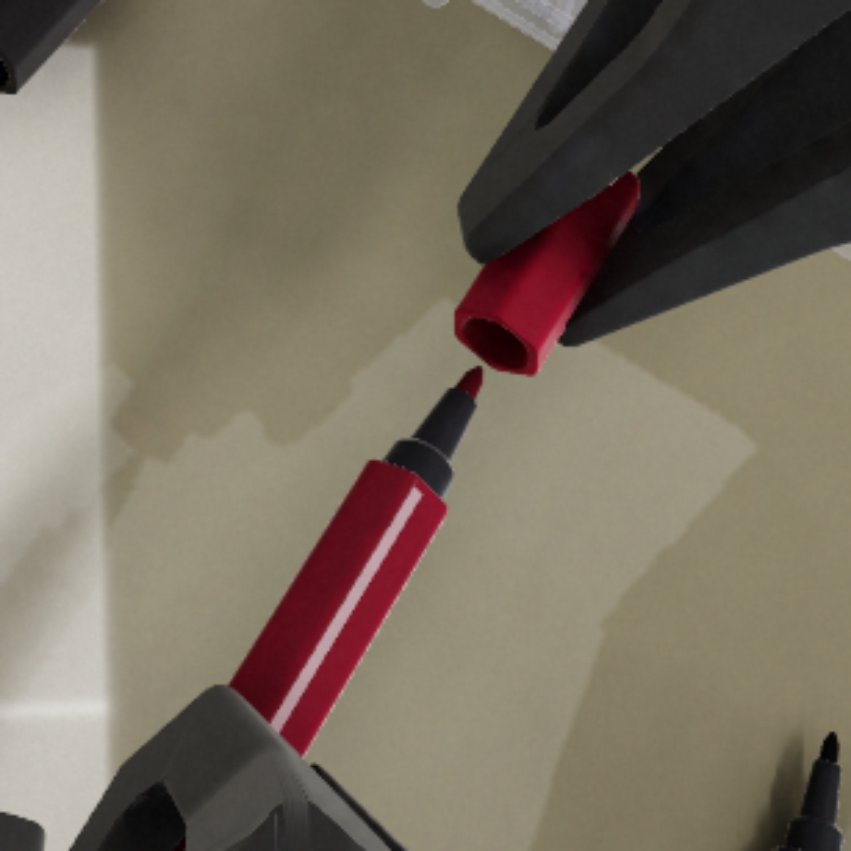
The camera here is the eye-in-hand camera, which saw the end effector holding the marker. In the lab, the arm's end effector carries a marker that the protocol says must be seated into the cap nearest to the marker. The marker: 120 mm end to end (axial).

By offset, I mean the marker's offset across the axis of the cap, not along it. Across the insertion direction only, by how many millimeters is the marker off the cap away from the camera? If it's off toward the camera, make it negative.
+1.7 mm
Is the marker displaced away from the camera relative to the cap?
Yes
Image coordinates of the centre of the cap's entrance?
(494, 343)
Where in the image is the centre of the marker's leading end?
(481, 366)
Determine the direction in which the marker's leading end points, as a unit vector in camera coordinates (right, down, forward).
[0.51, -0.69, 0.51]
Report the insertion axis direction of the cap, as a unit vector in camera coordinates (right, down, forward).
[0.52, -0.70, 0.49]
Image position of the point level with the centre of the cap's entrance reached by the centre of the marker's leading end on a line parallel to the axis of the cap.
(491, 350)
